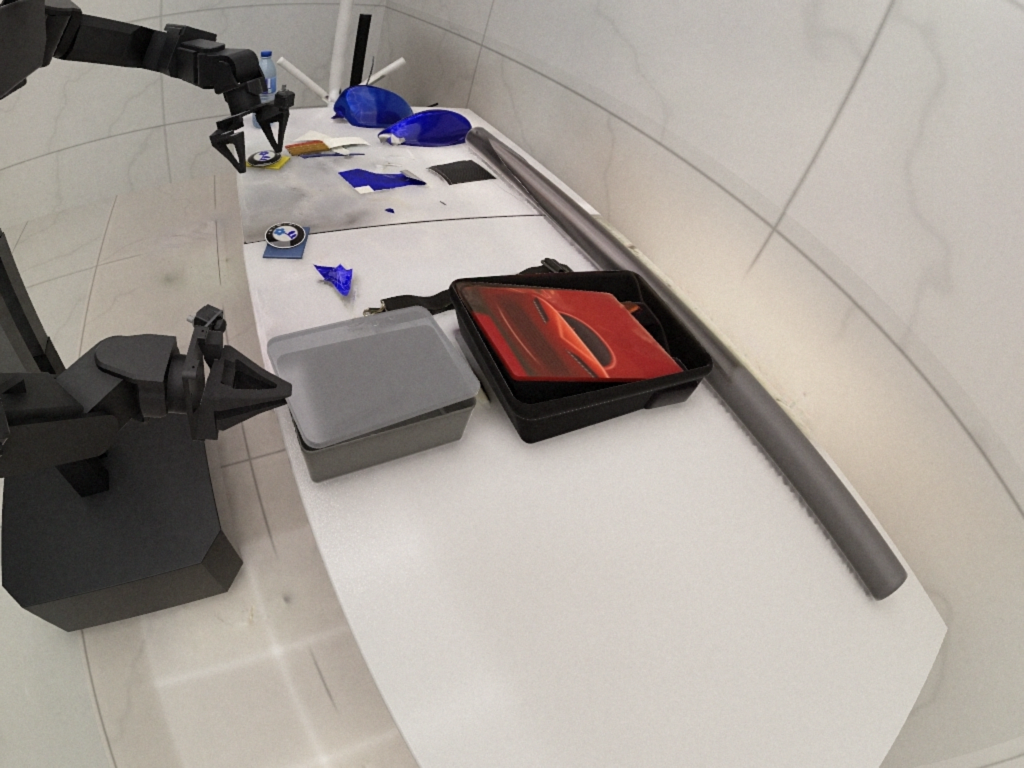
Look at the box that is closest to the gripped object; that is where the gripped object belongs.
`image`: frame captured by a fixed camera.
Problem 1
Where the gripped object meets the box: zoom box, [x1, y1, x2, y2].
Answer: [150, 170, 500, 520]
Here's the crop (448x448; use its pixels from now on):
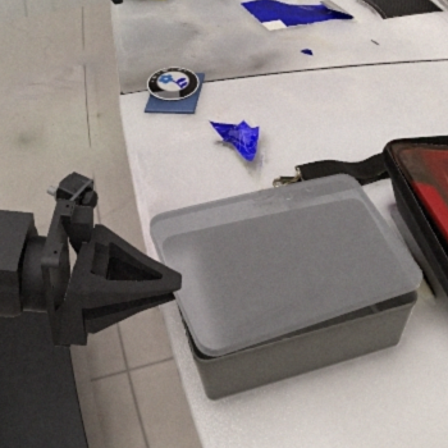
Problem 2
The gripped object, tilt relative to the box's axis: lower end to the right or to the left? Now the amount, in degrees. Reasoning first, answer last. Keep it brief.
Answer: Lower end at [285, 254]
10 mm back along its center line: [286, 246]
If it were straight, that would be at [285, 246]
The difference has a component of 1.2 px to the right
At about 1.2 px/mm, that's 1.2 / 1.2 = 1.0 mm
Its rear end leans asin(1.0 / 10) = 6° that way, so its lower end points to the left
=> left, 6°
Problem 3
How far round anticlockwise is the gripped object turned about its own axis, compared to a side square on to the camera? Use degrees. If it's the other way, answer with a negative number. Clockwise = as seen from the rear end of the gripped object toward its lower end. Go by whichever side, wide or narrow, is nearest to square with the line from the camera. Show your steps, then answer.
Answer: Across its lower end, its midline runs from [170, 286] to [385, 228]
Square to the camera, that would run from [169, 230] to [401, 278]
So it's rolled about 34° anticlockwise
=> +34
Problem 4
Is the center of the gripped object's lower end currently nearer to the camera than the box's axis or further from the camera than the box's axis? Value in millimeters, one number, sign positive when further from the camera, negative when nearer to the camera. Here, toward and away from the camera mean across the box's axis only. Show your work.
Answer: Lower end at [285, 254], box at [286, 269]
Gap along the axis ≈ 20.0 mm
Pushed straight on, it lands at [284, 270]
Its miss has a component of 1.2 px nearer to the camera
Scale that way ≈ 0.88 px/mm
Offset = 1.2 / 0.88 = 1.4 mm
=> -1.4
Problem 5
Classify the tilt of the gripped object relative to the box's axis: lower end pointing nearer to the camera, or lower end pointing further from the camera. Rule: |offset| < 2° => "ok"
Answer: ok
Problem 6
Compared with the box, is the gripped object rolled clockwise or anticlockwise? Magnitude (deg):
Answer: anticlockwise, 7°
